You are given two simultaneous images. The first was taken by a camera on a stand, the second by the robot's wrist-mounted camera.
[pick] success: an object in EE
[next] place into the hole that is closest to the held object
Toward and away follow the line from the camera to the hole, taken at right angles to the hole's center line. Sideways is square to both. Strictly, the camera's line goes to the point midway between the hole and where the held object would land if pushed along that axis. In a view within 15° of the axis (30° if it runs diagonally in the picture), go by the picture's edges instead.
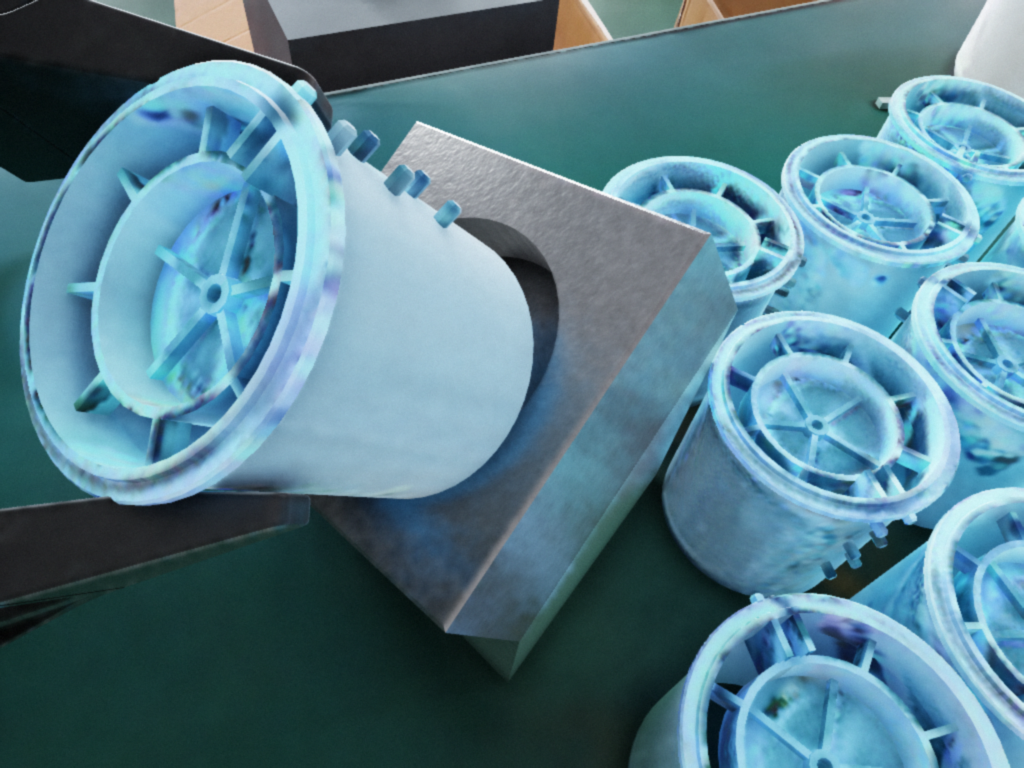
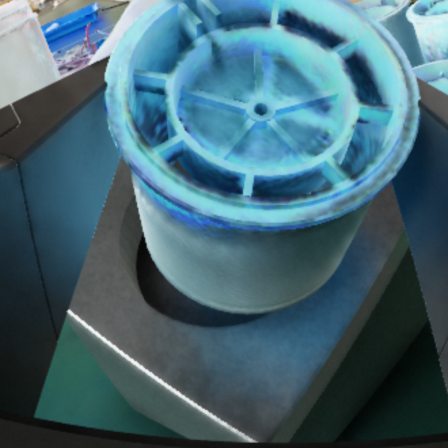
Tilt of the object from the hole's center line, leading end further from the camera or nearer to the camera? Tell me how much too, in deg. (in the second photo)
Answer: 5° further
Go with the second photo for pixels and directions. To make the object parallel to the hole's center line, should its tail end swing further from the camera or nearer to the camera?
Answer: Further
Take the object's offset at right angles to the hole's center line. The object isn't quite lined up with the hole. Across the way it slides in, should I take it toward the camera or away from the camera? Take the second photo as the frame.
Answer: away
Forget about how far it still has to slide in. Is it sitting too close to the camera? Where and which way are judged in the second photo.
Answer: Yes
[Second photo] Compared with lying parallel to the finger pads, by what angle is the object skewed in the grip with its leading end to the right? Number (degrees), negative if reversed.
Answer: 0
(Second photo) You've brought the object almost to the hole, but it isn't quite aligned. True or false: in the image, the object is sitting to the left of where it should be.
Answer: False
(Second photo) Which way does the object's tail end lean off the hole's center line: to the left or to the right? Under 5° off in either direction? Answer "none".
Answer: Right
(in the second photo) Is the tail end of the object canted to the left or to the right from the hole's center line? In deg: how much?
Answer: 9° right
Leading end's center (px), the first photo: (411, 361)
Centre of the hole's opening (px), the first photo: (432, 335)
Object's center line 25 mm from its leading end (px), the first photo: (319, 329)
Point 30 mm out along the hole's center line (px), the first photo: (338, 260)
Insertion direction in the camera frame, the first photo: [0.42, 0.35, 0.84]
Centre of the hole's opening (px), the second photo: (219, 229)
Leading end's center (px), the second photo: (246, 217)
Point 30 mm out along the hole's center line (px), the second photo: (196, 166)
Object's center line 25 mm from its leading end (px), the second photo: (253, 165)
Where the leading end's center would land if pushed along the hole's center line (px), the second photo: (249, 228)
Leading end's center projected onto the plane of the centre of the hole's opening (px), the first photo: (427, 372)
